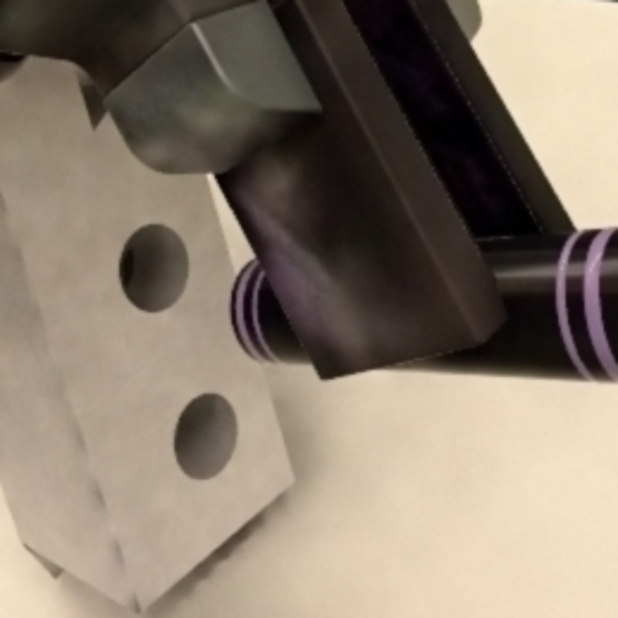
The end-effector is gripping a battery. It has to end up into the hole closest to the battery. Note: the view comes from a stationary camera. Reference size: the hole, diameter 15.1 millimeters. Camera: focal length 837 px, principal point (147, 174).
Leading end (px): (265, 309)
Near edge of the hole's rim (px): (119, 264)
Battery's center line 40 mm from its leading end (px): (568, 305)
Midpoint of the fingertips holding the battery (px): (452, 317)
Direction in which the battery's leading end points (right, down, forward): [-0.62, 0.13, 0.77]
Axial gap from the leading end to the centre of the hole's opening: 3.34 cm
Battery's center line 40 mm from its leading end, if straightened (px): (568, 344)
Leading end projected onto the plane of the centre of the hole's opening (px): (119, 292)

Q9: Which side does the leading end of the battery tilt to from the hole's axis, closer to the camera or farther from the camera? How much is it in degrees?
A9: 0°

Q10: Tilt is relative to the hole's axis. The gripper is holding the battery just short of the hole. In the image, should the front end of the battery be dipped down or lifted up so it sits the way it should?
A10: up

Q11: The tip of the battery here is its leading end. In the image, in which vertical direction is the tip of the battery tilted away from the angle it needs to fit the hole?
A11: Down

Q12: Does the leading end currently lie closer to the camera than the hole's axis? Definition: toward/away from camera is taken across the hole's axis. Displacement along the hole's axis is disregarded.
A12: Yes

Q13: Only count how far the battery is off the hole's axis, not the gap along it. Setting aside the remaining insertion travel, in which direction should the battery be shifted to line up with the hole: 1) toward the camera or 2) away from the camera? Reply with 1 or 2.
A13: 2
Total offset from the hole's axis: 0.85 cm
